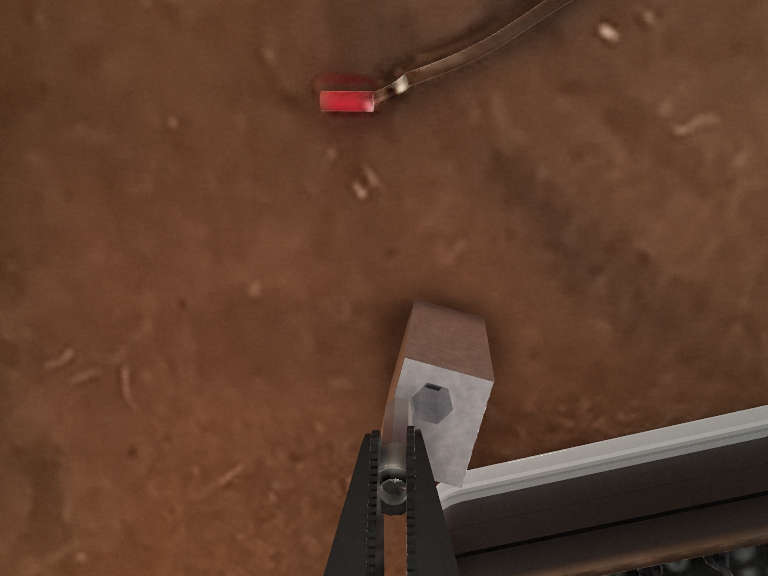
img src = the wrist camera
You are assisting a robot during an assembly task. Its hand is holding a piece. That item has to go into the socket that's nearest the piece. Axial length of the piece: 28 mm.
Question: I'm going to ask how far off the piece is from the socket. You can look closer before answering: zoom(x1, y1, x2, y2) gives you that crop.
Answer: zoom(330, 340, 490, 500)
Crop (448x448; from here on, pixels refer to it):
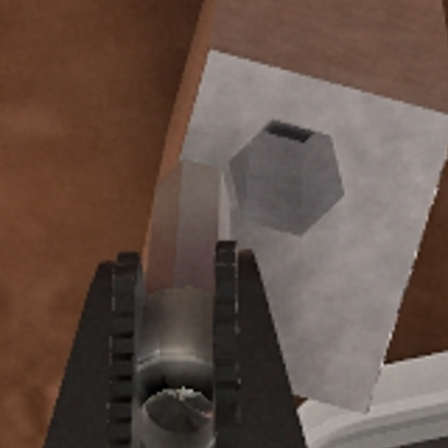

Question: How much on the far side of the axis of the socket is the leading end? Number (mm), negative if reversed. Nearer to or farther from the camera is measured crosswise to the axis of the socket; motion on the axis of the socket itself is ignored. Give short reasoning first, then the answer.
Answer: Leading end at [193, 193], socket at [286, 178]
Gap along the axis ≈ 6.7 mm
Pushed straight in, it lands at [199, 153]
Its miss has a component of 15.0 px to the near side
Scale that way ≈ 15.17 px/mm
Offset = 15.0 / 15.17 = 1.0 mm
=> -1.0

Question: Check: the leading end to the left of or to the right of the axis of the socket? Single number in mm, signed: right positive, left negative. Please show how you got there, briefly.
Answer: Leading end at [193, 193], socket at [286, 178]
Gap along the axis ≈ 6.7 mm
Pushed straight in, it lands at [199, 153]
Its miss has a component of 89.2 px left
Scale that way ≈ 16.12 px/mm
Offset = 89.2 / 16.12 = 5.5 mm
=> -5.5

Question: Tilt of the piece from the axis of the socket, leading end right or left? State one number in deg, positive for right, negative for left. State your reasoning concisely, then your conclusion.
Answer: Leading end at [193, 193]
20 mm back along its center line: [184, 346]
If it were straight, that would be at [170, 340]
The difference has a component of 14.5 px right
At about 19.77 px/mm, that's 14.5 / 19.77 = 0.7 mm
Its back end leans asin(0.7 / 20) = 2° that way, so its leading end points left
=> -2
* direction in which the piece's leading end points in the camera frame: [0.04, -0.24, 0.97]
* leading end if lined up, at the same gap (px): [284, 219]
